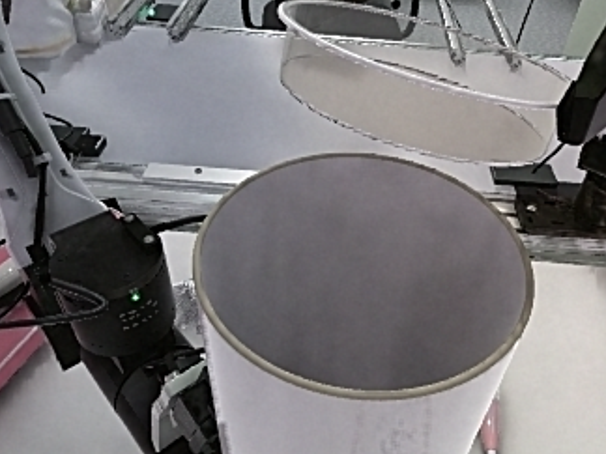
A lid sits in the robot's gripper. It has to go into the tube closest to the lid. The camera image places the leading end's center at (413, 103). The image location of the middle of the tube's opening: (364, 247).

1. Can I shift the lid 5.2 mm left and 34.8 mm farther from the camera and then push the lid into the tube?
No. That move goes the wrong way. Tilt the lid's top 8° left and 13° closer to the camera, pivoting on its leading end. Move the lid 5.2 mm left and 34.8 mm closer to the camera. Then slide it straight in.
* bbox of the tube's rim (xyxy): [201, 155, 526, 391]
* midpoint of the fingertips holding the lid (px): (413, 54)
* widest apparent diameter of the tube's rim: 328 px
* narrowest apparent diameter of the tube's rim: 231 px
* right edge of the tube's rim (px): (527, 273)
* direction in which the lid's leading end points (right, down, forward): [-0.24, 0.84, 0.48]
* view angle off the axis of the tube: 46°
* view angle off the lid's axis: 74°
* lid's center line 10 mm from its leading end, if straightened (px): (420, 61)
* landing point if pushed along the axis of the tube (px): (404, 152)
